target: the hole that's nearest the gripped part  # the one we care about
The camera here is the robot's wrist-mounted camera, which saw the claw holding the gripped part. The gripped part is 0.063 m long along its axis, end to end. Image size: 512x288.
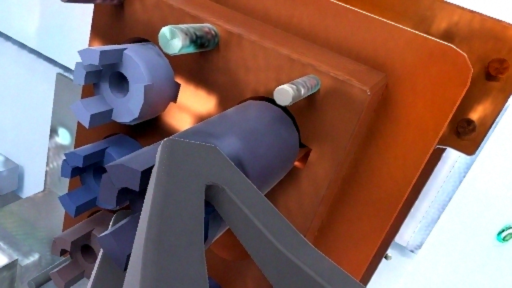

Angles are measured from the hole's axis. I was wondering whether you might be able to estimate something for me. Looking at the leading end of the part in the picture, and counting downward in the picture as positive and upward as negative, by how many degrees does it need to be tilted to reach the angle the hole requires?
+3°
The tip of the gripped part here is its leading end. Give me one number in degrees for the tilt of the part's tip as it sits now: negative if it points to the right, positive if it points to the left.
-2°
